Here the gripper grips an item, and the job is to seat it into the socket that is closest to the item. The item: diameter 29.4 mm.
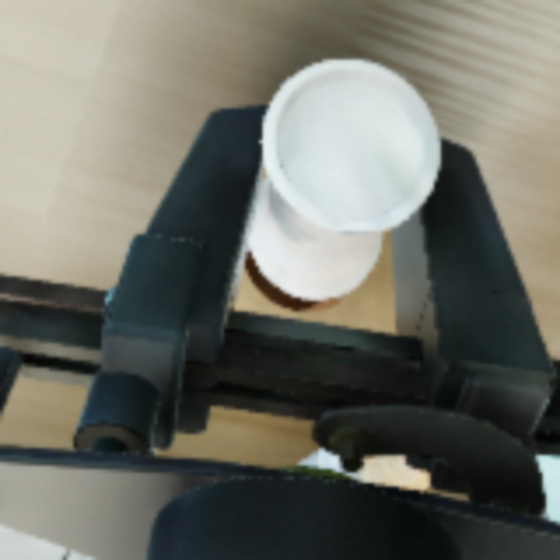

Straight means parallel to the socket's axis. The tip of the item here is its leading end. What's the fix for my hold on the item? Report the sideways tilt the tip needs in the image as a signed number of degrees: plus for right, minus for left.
-3°
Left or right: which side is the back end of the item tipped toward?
Left
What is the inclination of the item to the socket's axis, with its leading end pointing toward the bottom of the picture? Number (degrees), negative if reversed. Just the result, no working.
10
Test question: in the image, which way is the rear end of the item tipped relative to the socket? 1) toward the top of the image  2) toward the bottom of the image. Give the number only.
1
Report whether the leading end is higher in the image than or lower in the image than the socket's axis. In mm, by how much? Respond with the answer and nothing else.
1.8 mm higher
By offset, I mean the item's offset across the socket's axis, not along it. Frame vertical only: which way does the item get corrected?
Toward the bottom
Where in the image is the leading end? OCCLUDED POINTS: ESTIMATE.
[315, 226]
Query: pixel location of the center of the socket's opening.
[306, 237]
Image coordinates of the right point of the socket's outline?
[372, 238]
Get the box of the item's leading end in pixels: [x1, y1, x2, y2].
[247, 160, 381, 299]
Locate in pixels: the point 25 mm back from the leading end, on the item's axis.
[330, 191]
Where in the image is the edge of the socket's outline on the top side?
[307, 168]
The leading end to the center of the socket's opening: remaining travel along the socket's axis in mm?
Can't tell exactly when looking along the axis: roughly 0 to 18 mm. A side view would settle it.
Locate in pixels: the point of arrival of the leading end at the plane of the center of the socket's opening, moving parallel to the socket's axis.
[311, 229]
